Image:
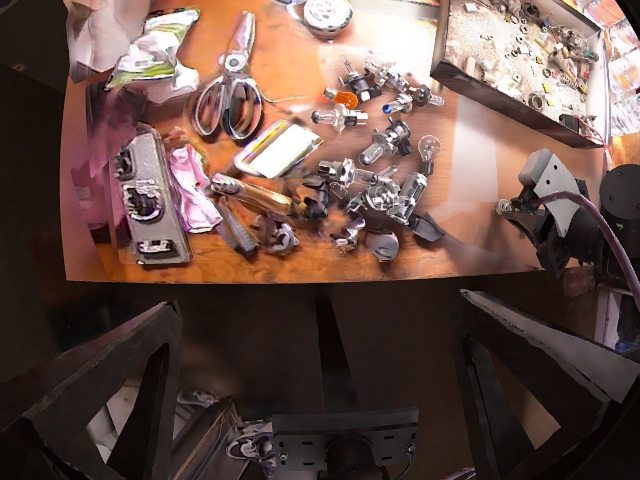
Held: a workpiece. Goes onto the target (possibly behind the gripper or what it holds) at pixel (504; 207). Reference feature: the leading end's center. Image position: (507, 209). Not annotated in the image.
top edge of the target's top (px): (504, 199)
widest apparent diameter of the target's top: 16 px
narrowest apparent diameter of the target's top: 12 px
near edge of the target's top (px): (498, 207)
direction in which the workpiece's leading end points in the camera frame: [-0.04, -0.07, 1.00]
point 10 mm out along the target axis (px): (508, 207)
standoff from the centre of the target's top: 7.0 mm
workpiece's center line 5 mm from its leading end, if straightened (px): (509, 209)
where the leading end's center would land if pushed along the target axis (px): (504, 209)
